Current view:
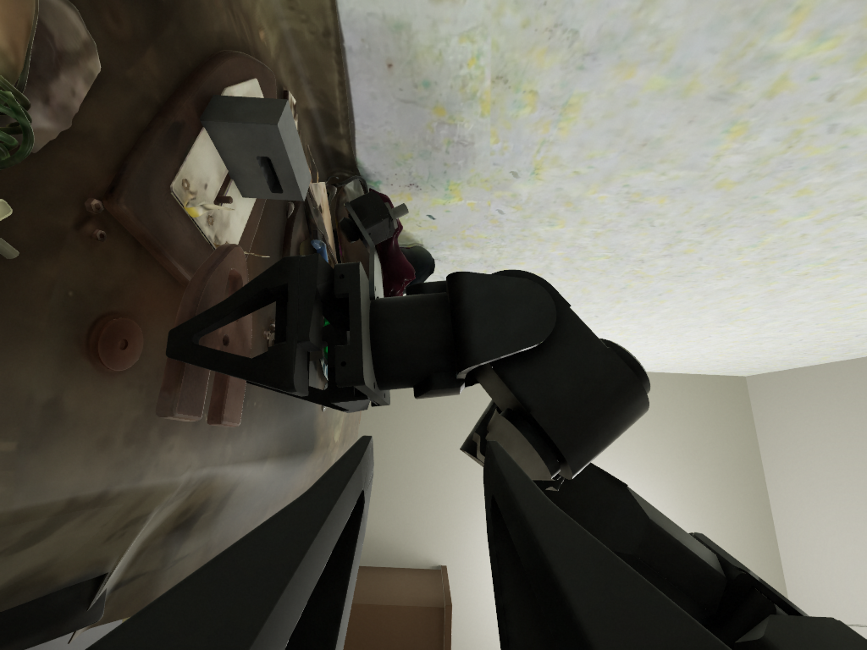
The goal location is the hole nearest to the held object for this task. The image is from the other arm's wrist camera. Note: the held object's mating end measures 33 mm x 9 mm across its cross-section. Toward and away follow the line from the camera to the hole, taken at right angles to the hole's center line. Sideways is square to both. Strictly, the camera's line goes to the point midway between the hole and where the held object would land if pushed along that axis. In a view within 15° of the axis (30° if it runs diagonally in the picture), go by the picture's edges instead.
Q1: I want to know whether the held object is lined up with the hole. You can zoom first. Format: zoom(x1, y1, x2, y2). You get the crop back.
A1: zoom(50, 130, 410, 490)
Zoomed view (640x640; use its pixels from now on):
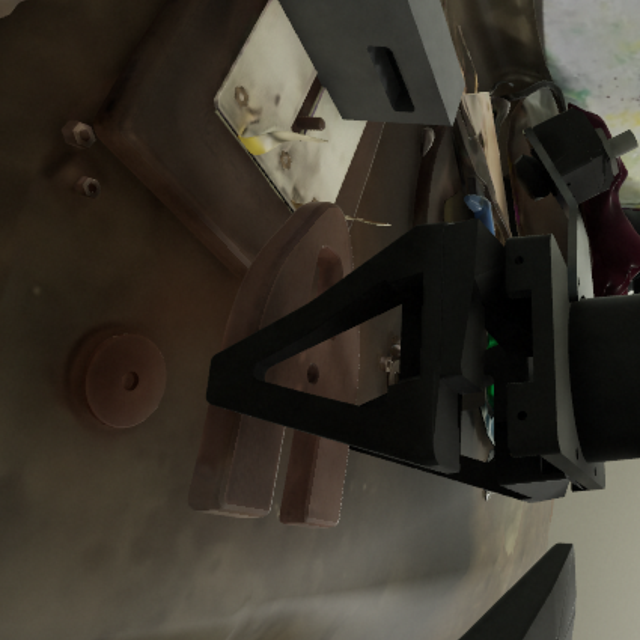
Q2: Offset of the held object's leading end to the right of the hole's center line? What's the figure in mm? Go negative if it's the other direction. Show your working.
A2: Leading end at (329, 206), hole at (392, 80)
Gap along the axis ≈ 75.6 mm
Pushed straight in, it lands at (381, 76)
Its miss has a component of 11.7 px to the left
Scale that way ≈ 2.6 px/mm
Offset = 11.7 / 2.6 = 4.5 mm
Answer: -4.5
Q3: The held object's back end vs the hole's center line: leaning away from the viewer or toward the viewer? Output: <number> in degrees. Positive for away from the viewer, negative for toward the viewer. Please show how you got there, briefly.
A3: If it were straight, the held object would be seen about 55° from end-on
It's seen about 61° from end-on
Its back end leans 61 - 55 = 6° away from the viewer, so its leading end points toward the viewer
Answer: 6
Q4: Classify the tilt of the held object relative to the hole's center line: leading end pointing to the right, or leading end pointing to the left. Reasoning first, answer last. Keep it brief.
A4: Leading end at (329, 206)
50 mm back along its center line: (307, 326)
If it were straight, that would be at (285, 315)
The difference has a component of 25.1 px to the right
At about 3.26 px/mm, that's 25.1 / 3.26 = 7.7 mm
Its back end leans asin(7.7 / 50) = 9° that way, so its leading end points to the left
Answer: Left
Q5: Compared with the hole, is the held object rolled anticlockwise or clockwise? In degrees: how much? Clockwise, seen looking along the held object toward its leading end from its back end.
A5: 0°
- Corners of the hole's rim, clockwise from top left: (365, 45), (390, 47), (416, 112), (393, 111)
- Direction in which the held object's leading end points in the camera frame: [-0.03, -0.94, 0.34]
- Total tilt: 10°
